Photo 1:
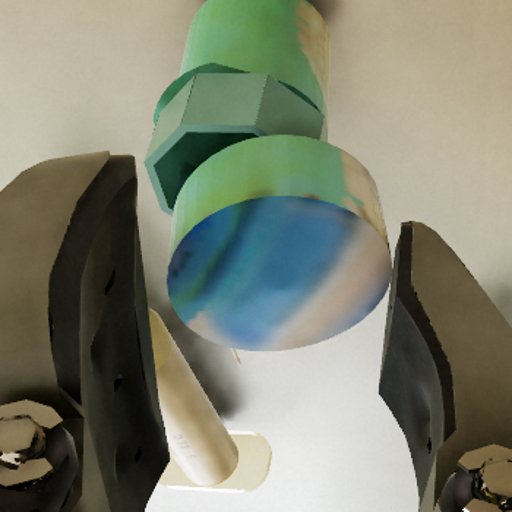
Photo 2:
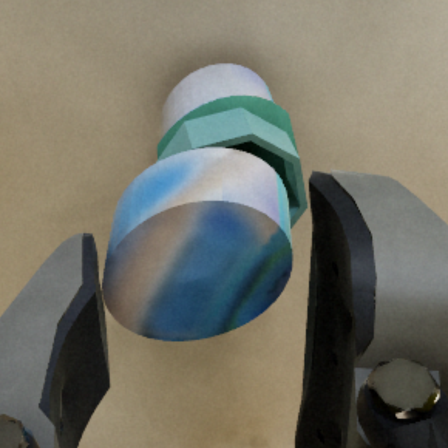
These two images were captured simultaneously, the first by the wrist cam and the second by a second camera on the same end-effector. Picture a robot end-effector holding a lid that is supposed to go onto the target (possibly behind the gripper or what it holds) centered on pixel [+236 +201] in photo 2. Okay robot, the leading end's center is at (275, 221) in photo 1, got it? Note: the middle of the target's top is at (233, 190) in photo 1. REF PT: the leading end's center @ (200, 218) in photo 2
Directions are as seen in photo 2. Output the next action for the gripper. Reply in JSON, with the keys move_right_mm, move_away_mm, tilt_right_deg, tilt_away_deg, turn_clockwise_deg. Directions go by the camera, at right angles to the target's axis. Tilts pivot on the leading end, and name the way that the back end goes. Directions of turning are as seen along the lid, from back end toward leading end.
{"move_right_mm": 6.9, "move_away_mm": 2.0, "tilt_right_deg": 10, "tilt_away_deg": -8, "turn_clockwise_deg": 0}
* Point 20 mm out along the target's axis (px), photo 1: (207, 297)
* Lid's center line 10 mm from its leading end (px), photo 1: (273, 268)
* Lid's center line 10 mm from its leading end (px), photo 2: (201, 259)
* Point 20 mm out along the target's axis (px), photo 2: (258, 265)
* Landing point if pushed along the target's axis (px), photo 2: (196, 204)
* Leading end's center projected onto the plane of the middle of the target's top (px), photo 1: (280, 198)
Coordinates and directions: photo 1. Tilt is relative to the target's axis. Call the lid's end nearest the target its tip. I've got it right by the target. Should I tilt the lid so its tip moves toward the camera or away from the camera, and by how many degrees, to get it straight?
Tip toward the camera, 11°
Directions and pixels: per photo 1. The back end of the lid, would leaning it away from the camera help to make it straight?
Yes
